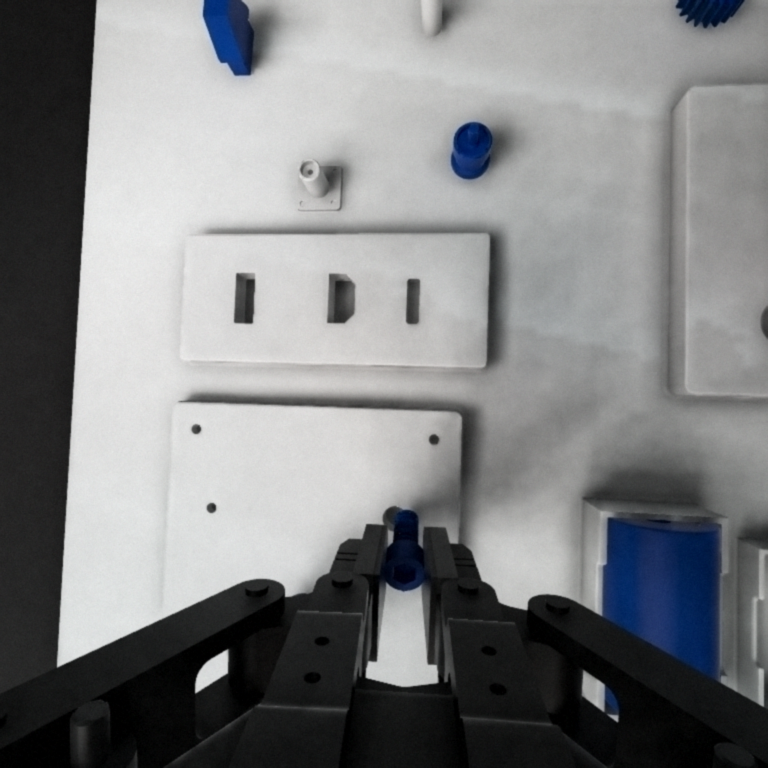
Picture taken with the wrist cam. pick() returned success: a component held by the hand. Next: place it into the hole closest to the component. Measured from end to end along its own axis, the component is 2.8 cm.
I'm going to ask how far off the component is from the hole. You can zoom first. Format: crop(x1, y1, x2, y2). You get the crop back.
crop(360, 470, 460, 570)
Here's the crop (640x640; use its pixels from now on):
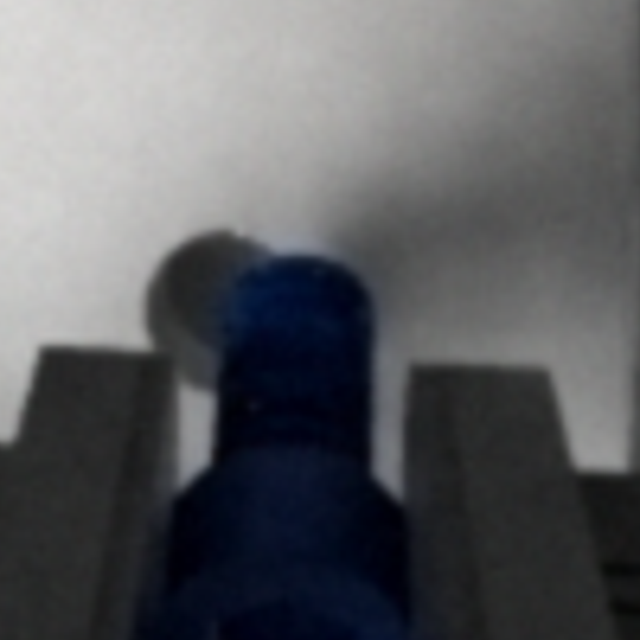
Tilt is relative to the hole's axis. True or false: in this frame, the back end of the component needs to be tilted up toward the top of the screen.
True
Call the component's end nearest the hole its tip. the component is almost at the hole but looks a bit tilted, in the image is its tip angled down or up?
its tip is angled up.
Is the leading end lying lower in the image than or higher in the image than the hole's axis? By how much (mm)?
higher, 1.4 mm
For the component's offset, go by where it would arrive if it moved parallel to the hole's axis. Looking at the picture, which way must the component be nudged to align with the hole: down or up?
Down
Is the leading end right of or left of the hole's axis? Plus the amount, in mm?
right, 4.5 mm
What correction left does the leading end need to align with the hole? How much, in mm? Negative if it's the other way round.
4.5
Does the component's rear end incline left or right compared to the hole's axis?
right
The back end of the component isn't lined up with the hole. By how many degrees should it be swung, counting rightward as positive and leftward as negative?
-2°
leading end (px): [298, 312]
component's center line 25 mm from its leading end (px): [284, 621]
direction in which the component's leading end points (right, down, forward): [0.07, -0.32, 0.94]
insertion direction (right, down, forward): [0.11, 0.04, 0.99]
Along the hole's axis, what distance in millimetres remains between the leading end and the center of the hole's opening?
Unclear when looking along the axis: about 0 to 15 mm. A look from the side would settle it.
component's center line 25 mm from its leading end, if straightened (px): [263, 435]
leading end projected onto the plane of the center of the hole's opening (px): [305, 290]
